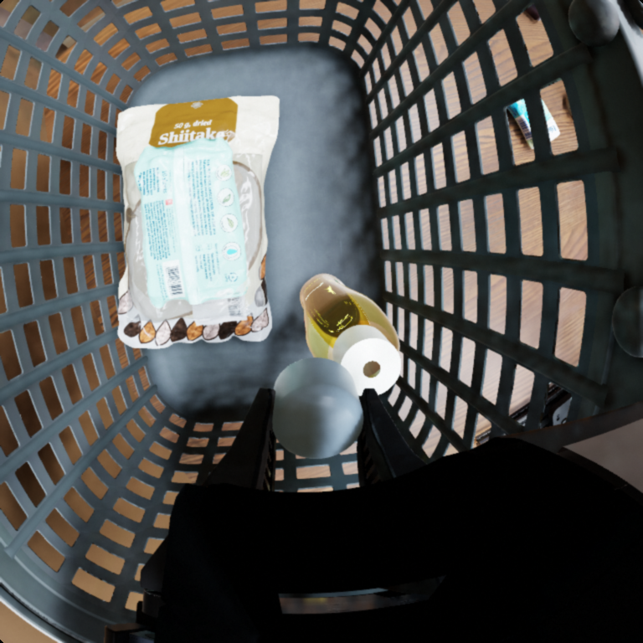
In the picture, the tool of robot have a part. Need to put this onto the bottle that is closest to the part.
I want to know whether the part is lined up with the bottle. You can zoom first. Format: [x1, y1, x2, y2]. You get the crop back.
[170, 240, 460, 530]
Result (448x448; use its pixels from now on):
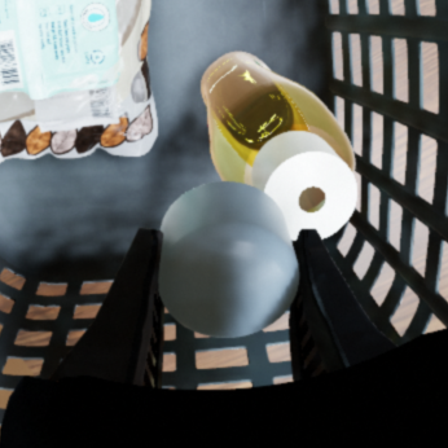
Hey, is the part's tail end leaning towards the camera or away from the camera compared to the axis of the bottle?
Away
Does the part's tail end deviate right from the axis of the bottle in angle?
No
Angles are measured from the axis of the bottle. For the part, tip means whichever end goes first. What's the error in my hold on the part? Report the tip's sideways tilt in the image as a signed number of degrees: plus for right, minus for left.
3°
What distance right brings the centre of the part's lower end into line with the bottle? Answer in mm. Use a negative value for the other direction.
26.1
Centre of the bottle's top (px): (311, 199)
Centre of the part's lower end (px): (223, 237)
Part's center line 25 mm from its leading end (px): (230, 298)
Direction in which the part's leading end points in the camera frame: [-0.08, -0.34, 0.94]
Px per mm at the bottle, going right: 3.5
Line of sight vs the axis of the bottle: 26 degrees
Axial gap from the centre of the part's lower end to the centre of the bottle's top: 7.0 mm
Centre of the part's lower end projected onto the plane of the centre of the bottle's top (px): (222, 226)
